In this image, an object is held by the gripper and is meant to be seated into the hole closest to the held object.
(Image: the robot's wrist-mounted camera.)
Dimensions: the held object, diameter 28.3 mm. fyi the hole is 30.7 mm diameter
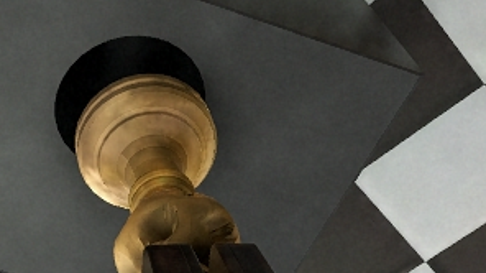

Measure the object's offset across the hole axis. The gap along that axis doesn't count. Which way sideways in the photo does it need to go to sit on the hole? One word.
left

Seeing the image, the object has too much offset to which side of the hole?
The right

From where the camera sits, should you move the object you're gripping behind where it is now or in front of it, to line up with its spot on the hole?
In front

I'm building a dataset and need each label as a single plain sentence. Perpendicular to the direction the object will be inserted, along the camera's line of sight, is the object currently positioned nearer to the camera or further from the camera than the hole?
It is positioned further from the camera.

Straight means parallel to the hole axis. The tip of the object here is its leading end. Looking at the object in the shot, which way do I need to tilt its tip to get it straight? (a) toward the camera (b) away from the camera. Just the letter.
a

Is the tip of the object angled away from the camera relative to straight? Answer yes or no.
yes
